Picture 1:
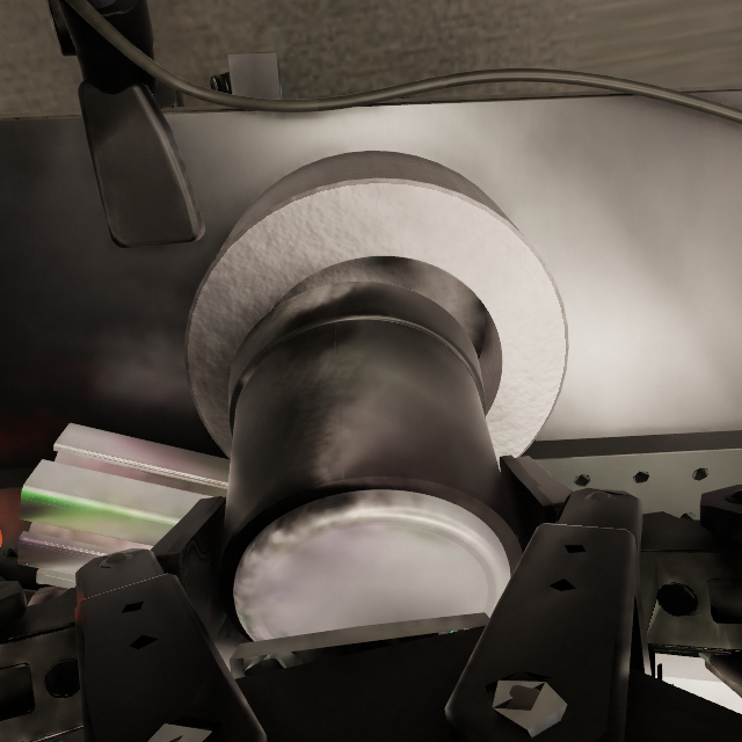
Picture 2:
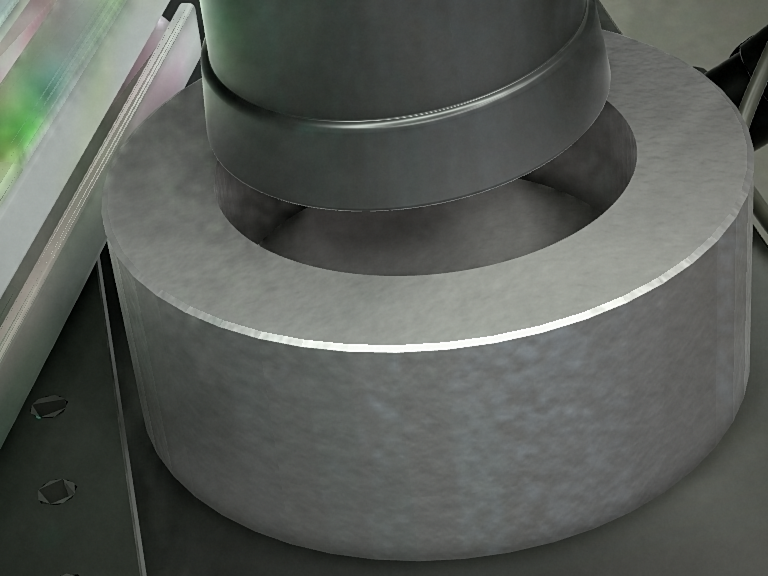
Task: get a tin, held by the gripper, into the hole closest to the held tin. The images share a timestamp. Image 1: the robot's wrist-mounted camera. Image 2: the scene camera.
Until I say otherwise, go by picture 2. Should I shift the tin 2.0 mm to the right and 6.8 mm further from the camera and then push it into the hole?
Not yet. That move goes the wrong way. Tilt the tin's rear end 3° to the right and 2° further from the camera, pivoting on its leading end. Shift the tin 2.0 mm to the right and 6.8 mm nearer to the camera. Then slide it straight in.
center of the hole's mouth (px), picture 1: (378, 375)
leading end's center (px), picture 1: (356, 394)
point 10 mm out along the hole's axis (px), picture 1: (379, 392)
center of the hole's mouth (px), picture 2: (423, 156)
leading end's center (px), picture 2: (407, 96)
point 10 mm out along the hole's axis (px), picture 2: (419, 109)
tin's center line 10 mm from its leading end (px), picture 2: (399, 49)
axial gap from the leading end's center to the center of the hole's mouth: 9.2 mm
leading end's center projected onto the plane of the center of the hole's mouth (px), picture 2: (411, 139)
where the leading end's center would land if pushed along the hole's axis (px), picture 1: (356, 378)
